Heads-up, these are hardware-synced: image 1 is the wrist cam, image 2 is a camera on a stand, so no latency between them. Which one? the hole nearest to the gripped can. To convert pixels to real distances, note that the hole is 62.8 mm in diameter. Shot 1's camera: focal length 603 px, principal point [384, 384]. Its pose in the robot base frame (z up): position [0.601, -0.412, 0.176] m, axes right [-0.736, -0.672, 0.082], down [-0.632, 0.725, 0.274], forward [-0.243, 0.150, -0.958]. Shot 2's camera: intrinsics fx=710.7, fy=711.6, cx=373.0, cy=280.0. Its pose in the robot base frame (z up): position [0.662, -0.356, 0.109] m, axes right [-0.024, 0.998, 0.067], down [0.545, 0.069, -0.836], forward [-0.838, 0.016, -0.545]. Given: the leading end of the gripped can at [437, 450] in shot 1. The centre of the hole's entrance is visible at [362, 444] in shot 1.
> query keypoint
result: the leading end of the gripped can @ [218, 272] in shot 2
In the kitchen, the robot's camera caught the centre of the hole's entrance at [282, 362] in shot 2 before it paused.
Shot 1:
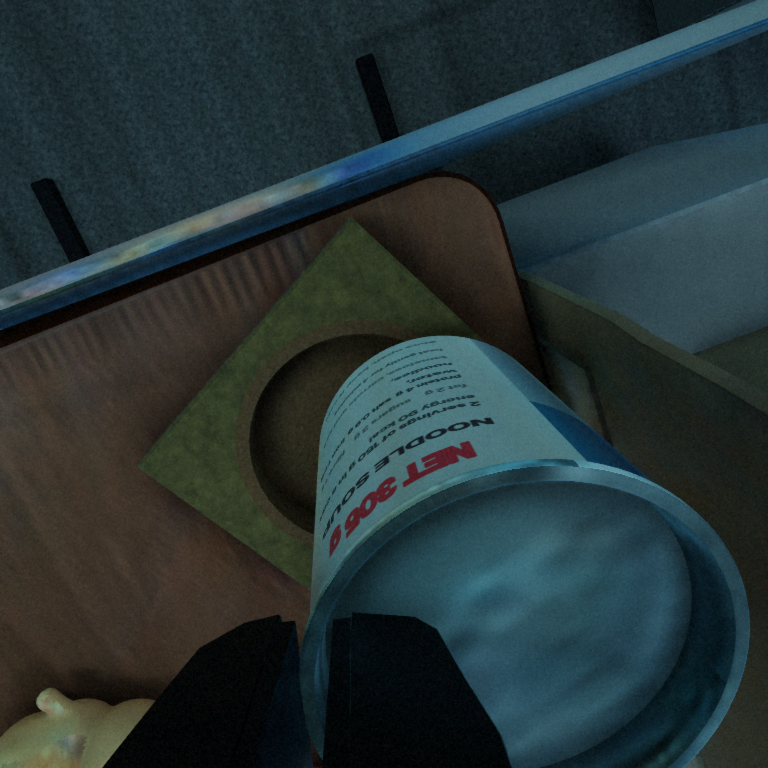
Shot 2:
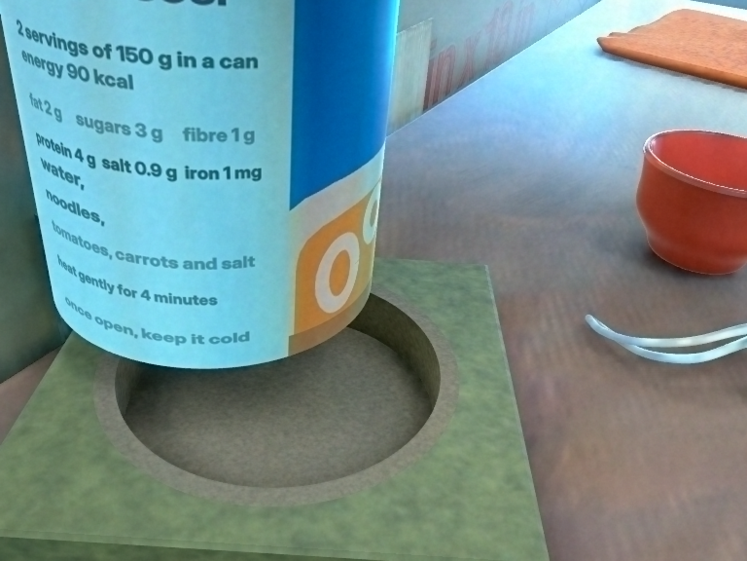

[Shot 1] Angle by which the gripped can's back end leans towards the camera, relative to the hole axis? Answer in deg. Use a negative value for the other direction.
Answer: -1

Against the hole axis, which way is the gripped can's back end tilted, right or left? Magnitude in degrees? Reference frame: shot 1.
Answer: 0°

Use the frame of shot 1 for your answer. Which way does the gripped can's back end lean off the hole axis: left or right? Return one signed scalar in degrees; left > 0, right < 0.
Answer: 0
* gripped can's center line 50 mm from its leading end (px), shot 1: [481, 559]
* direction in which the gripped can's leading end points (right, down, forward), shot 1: [-0.08, -0.29, 0.95]
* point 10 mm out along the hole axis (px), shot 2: [282, 321]
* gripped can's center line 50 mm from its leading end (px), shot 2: [209, 16]
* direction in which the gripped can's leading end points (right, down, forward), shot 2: [-0.08, 0.84, 0.53]
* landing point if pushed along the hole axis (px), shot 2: [221, 319]
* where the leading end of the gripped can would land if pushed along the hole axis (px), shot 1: [430, 434]

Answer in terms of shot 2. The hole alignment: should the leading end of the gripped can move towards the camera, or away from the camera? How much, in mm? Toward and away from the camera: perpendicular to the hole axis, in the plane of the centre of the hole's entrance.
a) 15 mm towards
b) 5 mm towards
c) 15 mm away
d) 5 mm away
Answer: a

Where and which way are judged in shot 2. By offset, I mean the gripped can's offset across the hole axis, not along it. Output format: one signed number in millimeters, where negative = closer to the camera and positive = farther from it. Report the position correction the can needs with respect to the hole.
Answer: -15
